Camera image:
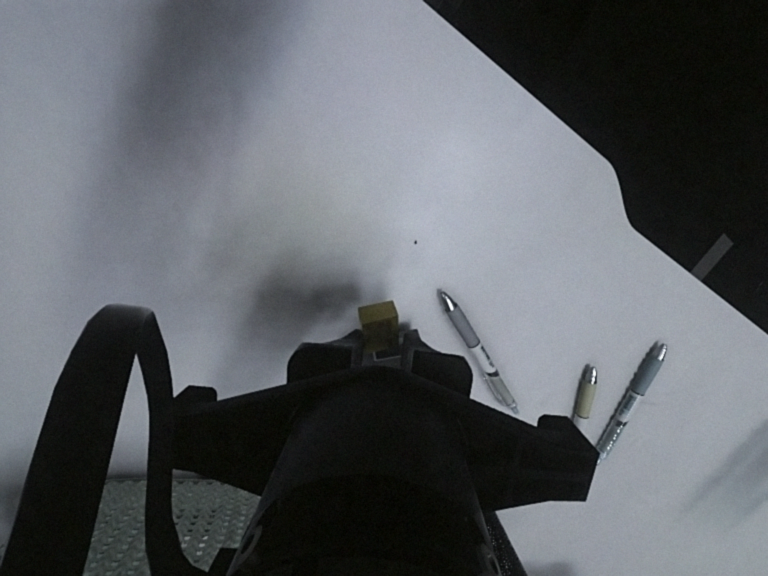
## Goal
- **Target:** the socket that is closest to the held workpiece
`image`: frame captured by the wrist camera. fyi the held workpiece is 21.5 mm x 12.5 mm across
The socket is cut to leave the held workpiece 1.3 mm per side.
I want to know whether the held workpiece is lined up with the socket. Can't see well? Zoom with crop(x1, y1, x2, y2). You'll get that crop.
crop(280, 260, 430, 410)
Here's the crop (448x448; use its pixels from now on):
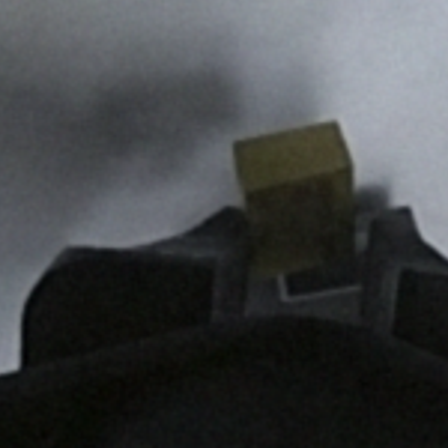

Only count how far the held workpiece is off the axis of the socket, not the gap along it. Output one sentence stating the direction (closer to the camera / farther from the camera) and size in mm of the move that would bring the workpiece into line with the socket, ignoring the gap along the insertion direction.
Move it 10.2 mm farther from the camera.

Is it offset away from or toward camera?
Toward
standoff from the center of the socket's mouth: 17.9 mm
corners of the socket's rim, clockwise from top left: (278, 248), (375, 233), (390, 280), (288, 297)

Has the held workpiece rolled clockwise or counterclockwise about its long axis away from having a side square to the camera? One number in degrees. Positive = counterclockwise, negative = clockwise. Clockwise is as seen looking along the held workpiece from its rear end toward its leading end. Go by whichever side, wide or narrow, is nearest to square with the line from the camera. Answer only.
11
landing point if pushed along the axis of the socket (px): (303, 300)
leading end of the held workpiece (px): (299, 246)

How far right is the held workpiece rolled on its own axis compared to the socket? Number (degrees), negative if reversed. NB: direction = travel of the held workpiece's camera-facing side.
4

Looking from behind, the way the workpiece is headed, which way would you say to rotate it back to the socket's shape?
Clockwise.
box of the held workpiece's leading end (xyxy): [245, 212, 355, 283]
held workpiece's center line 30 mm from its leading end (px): (293, 160)

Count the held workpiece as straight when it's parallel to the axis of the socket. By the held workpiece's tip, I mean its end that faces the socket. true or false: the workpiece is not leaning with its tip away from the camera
false

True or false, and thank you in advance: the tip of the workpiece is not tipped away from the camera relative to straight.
False
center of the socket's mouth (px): (333, 264)
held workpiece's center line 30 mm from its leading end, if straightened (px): (292, 141)
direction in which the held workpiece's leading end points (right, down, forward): [0.03, 0.68, 0.73]
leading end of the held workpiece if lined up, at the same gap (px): (331, 210)

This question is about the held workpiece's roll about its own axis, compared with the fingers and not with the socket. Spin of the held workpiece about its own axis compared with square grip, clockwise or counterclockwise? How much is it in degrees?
counterclockwise, 18 degrees
